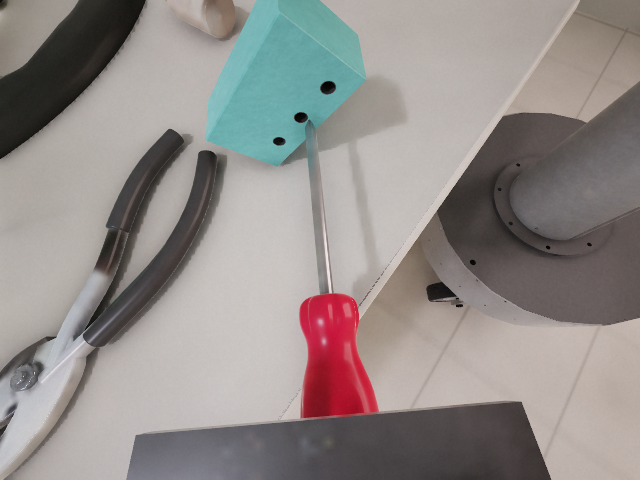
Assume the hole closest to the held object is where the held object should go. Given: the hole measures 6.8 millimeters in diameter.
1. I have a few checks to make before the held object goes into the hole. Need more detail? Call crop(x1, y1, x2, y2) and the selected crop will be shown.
crop(270, 80, 370, 180)
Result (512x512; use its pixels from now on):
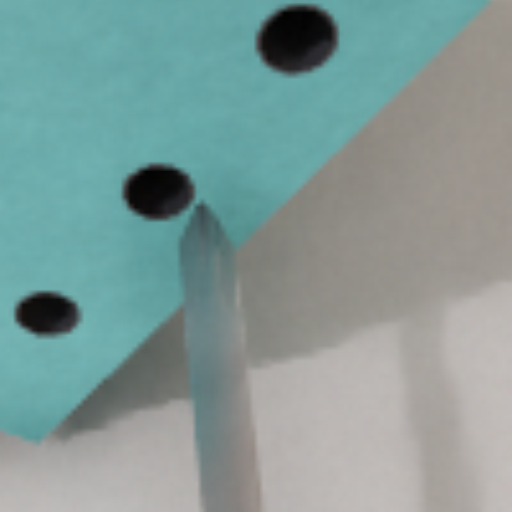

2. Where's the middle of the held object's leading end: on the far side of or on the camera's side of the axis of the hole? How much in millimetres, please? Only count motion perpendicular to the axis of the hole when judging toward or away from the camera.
0 mm

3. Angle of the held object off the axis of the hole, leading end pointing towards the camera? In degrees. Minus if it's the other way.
-1

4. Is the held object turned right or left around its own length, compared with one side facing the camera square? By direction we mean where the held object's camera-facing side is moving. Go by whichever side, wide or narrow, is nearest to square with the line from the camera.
Left

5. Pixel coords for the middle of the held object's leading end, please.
(202, 207)

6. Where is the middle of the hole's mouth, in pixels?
(158, 192)

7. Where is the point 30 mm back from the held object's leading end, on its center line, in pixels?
(226, 450)

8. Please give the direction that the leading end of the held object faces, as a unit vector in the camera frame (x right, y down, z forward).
[-0.09, -0.93, 0.35]

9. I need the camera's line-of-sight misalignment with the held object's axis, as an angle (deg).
45°

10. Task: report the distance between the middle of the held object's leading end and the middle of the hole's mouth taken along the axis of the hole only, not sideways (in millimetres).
2 mm

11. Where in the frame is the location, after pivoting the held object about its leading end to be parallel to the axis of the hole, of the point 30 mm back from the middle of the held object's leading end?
(225, 455)

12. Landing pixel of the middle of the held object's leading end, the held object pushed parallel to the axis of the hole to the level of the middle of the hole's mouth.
(200, 188)
